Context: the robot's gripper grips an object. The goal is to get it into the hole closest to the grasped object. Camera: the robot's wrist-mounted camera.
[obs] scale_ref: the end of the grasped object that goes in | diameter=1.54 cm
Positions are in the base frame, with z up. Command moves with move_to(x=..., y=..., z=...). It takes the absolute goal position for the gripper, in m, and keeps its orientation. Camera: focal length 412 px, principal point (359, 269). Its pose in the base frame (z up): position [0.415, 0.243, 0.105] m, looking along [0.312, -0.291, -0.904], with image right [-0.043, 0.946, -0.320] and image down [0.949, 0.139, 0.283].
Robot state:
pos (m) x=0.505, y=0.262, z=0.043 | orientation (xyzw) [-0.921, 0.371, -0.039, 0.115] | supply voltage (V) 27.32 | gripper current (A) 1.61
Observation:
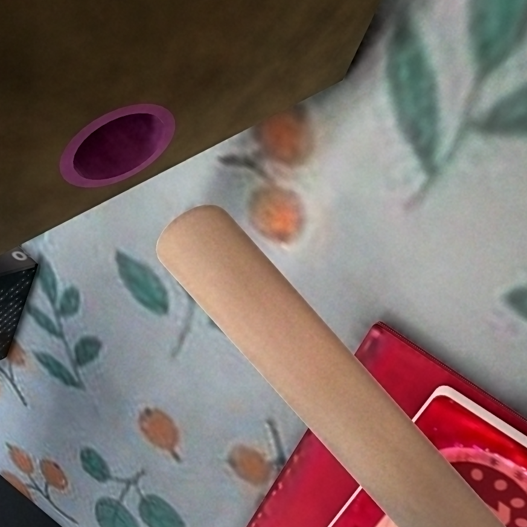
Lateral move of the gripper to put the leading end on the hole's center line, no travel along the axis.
move_to(x=0.507, y=0.260, z=0.039)
